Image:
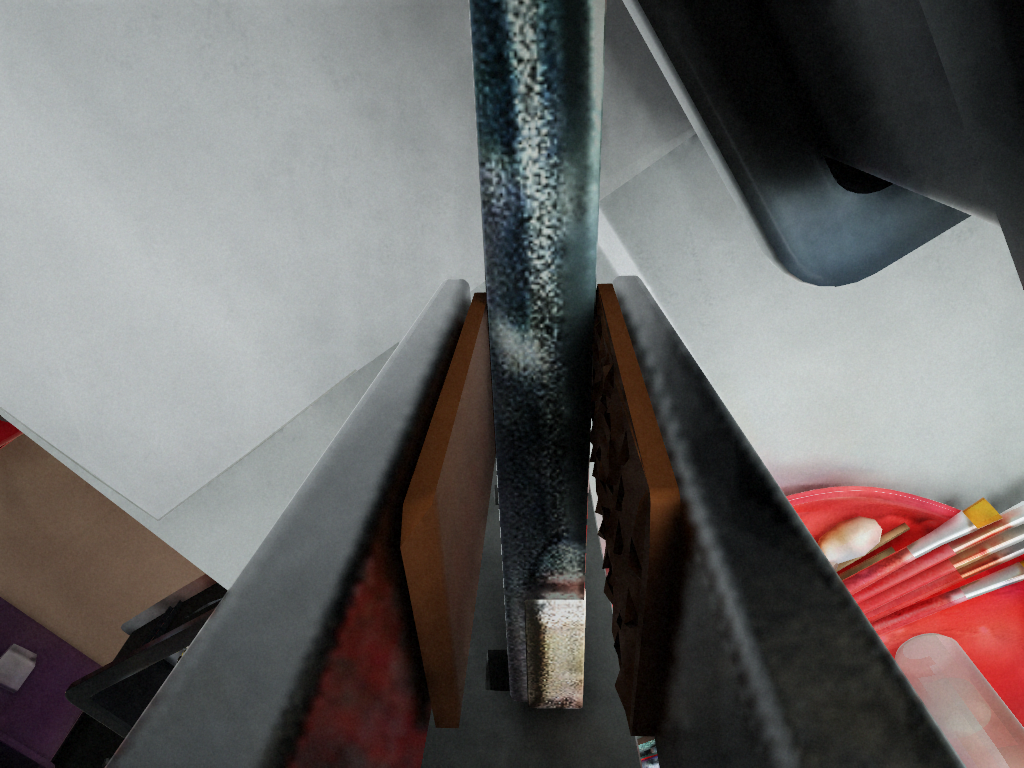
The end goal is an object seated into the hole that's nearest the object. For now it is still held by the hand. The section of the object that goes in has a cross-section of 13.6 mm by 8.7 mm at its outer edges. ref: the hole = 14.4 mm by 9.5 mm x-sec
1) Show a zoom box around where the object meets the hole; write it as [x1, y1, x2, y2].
[390, 460, 660, 730]
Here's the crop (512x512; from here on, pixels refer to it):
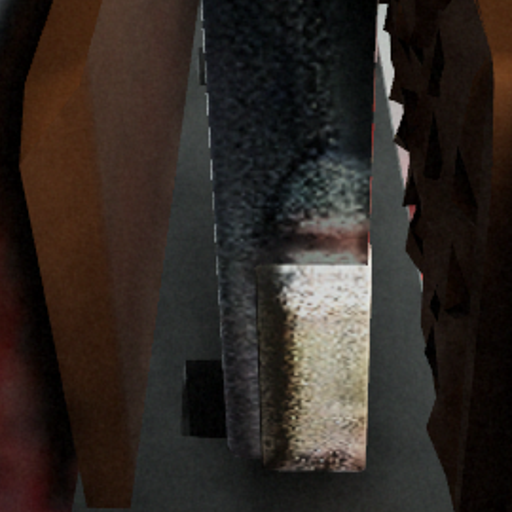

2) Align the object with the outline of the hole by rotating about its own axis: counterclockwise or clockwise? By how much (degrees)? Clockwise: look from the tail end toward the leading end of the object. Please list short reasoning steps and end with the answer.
Across its leading end, its midline runs from (233, 436) to (363, 437)
Matched to the hole, that would run from (233, 438) to (363, 435)
So it's rolled about 2° clockwise
=> 2 degrees counterclockwise

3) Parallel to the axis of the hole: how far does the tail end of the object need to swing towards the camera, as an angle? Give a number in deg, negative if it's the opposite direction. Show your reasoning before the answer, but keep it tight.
If it were straight, the object would be seen about 35° from end-on
It's seen about 36° from end-on
Its tail end leans 36 - 35 = 1° farther from the camera, so its leading end points closer to the camera
=> +1

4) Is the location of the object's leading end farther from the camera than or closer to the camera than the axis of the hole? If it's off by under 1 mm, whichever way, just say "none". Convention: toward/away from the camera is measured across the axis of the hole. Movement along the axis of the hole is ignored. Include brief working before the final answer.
Leading end at (298, 436), hole at (249, 396)
Gap along the axis ≈ 0.6 mm
Pushed straight in, it lands at (298, 440)
Its miss has a component of 44.8 px closer to the camera
Scale that way ≈ 8.66 px/mm
Offset = 44.8 / 8.66 = 5.2 mm
=> closer

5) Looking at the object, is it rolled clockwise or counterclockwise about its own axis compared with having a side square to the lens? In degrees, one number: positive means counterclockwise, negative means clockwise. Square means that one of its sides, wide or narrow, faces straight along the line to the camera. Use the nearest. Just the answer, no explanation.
0

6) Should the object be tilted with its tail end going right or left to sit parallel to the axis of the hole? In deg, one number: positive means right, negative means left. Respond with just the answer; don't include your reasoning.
0

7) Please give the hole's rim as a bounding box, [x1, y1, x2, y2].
[180, 357, 320, 439]

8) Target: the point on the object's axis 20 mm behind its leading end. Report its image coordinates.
(296, 297)

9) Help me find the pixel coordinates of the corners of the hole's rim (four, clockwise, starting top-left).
(183, 360), (314, 357), (320, 436), (180, 439)

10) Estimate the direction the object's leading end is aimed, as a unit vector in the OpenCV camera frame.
[0.03, 0.89, 0.46]

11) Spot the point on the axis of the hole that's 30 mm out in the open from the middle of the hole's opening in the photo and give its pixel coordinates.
(241, 184)
